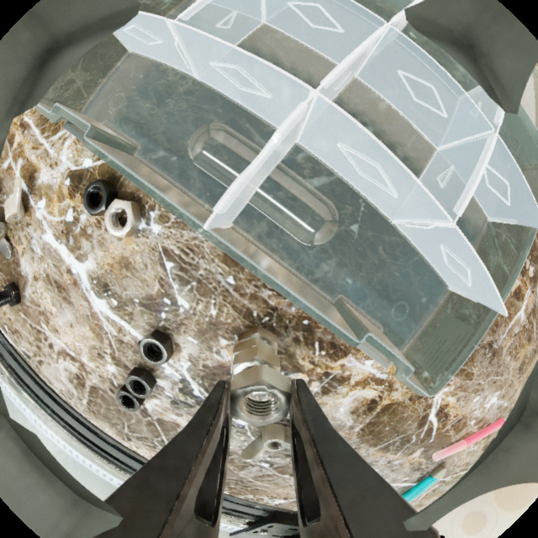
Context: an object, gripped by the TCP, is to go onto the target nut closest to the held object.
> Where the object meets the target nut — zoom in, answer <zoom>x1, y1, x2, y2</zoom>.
<zoom>190, 310, 320, 440</zoom>
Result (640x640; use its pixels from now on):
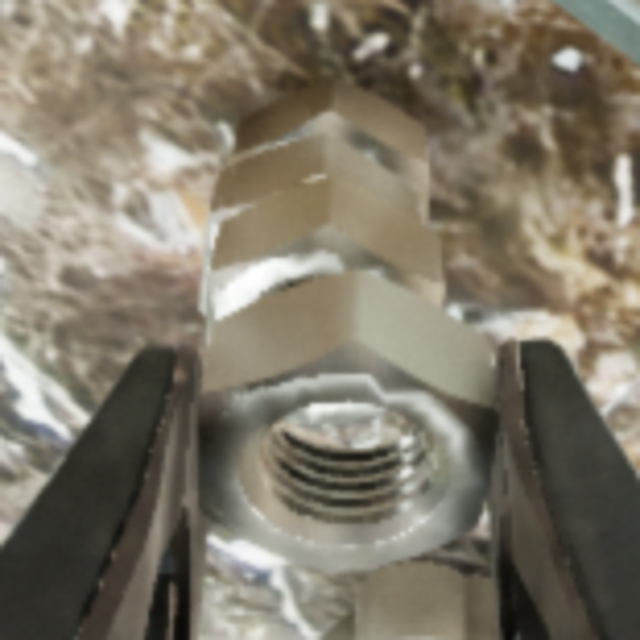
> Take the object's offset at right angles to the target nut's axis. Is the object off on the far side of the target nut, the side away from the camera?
No
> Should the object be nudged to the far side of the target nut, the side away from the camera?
Yes
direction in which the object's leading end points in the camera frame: [-0.02, -0.20, 0.98]
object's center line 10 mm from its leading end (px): x=344, y=458
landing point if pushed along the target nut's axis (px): x=348, y=296
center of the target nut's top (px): x=322, y=342
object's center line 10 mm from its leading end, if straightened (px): x=343, y=457
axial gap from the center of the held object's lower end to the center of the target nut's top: 1.38 cm
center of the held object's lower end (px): x=346, y=383
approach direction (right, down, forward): [-0.01, -0.19, 0.98]
